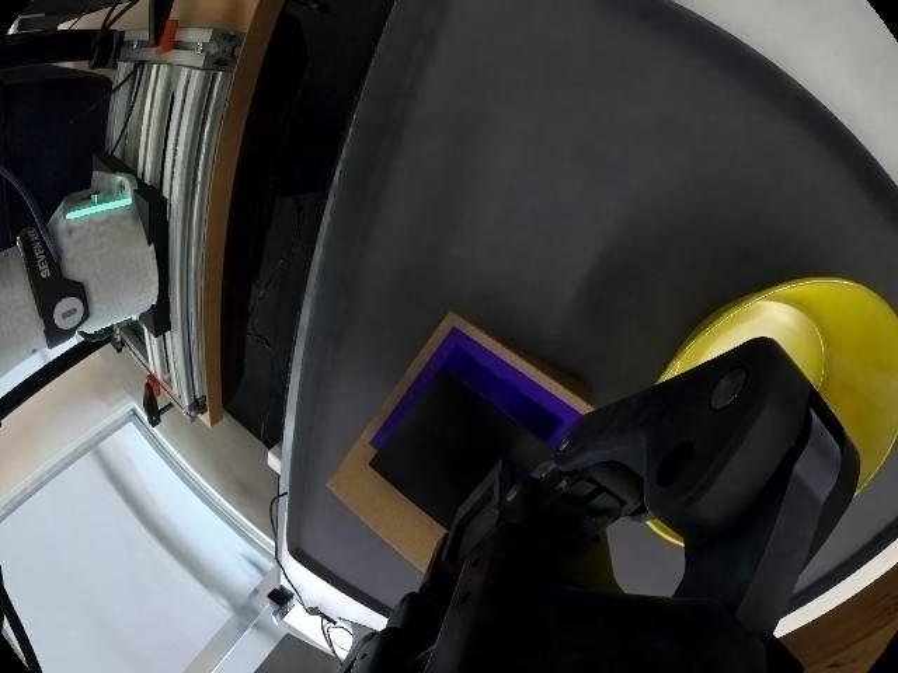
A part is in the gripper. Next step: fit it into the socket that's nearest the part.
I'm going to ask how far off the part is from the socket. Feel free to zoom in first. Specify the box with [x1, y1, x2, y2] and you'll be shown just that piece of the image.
[310, 240, 680, 610]
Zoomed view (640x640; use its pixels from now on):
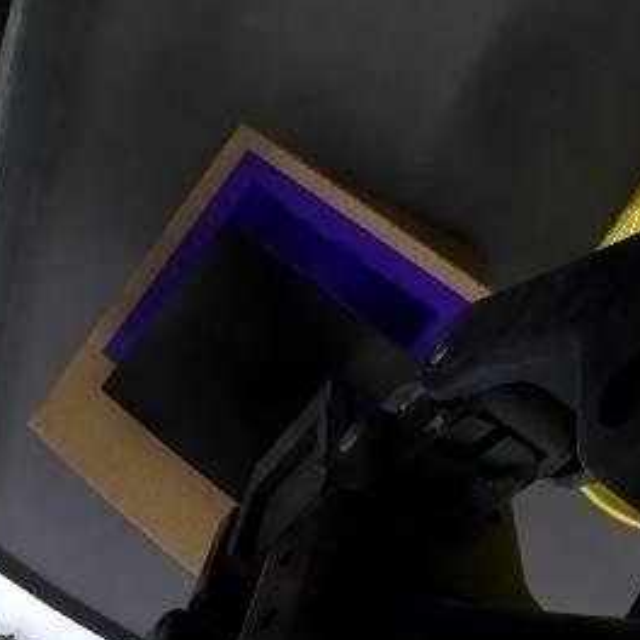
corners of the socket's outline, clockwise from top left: (253, 181), (442, 313), (306, 490), (131, 350)
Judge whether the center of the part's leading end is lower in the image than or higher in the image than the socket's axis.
lower
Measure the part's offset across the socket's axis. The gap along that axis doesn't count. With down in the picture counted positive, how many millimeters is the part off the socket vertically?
10.6 mm
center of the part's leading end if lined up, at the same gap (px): (272, 337)
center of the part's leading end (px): (256, 378)
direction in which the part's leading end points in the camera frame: [0.15, 0.06, 0.99]
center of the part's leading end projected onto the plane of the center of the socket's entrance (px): (265, 374)
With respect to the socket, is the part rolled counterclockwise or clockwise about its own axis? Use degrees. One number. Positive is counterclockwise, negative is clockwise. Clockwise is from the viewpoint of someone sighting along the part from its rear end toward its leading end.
-2
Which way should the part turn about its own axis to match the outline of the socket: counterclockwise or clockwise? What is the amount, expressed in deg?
counterclockwise, 2 deg
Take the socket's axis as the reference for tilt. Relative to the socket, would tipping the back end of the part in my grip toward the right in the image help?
No
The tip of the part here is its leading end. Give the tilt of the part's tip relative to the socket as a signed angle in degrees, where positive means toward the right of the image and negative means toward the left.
-6°
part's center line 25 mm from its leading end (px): (242, 408)
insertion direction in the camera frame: [0.25, 0.22, 0.94]
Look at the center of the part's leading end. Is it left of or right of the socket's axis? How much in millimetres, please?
left, 4.1 mm
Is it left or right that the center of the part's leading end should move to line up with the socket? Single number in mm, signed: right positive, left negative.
+4.1
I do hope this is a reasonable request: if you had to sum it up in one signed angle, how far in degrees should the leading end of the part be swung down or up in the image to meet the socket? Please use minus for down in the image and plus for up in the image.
-10°
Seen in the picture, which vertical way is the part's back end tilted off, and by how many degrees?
Down, 10°
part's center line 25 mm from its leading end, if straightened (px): (230, 388)
